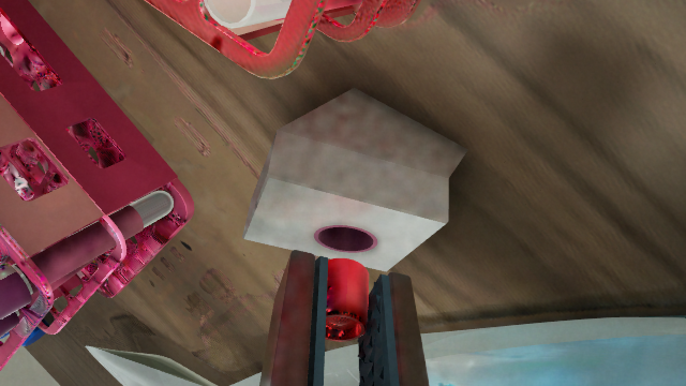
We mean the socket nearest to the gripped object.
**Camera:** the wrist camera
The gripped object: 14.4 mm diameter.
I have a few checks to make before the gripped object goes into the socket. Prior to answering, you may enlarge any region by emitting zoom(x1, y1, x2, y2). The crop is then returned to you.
zoom(240, 150, 430, 340)
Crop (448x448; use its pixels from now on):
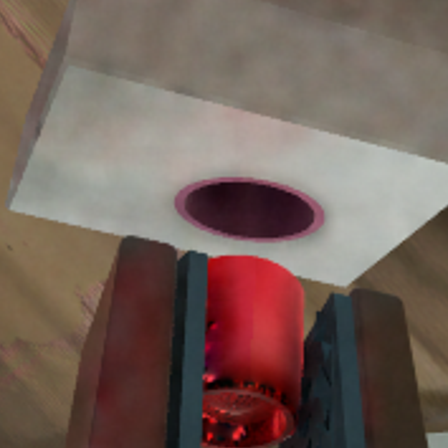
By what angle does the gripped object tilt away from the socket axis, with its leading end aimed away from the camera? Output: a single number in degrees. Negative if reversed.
+15
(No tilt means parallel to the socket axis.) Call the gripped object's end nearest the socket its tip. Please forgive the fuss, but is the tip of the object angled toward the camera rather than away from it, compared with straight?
No
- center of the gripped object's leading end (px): [240, 292]
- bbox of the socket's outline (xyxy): [184, 181, 314, 238]
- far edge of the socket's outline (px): [246, 237]
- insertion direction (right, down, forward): [0.11, -0.86, 0.50]
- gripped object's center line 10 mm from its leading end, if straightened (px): [230, 378]
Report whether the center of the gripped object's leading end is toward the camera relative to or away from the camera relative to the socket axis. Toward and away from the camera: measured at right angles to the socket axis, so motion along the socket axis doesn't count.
toward
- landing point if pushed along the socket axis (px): [252, 185]
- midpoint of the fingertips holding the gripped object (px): [239, 328]
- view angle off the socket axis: 66°
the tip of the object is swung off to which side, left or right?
left
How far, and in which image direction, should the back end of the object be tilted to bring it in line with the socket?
3° to the left
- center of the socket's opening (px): [249, 211]
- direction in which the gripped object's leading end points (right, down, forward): [0.05, -0.71, 0.70]
